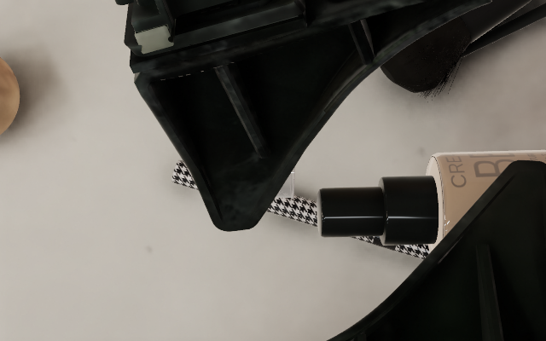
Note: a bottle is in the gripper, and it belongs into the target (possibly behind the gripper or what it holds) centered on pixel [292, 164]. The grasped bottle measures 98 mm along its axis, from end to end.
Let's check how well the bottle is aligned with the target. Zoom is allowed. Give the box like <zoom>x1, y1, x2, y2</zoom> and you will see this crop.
<zoom>220, 90, 470, 340</zoom>
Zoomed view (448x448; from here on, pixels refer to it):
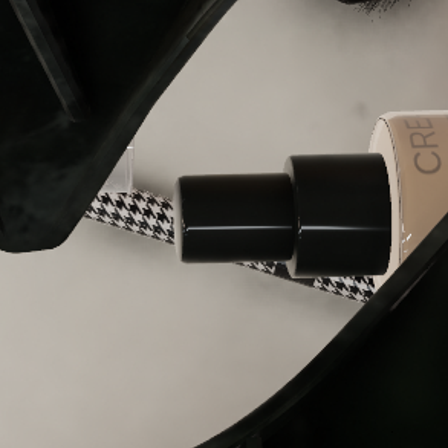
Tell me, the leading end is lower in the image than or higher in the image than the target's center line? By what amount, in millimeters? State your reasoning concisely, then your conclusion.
Leading end at (176, 219), target at (130, 132)
Gap along the axis ≈ 8.6 mm
Pushed straight in, it lands at (129, 219)
Its miss has a component of 87.2 px down in the image
Scale that way ≈ 5.52 px/mm
Offset = 87.2 / 5.52 = 15.8 mm
Final answer: 15.8 mm lower
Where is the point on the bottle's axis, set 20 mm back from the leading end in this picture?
(285, 216)
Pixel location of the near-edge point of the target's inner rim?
(133, 131)
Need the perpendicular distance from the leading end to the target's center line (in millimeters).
15.9
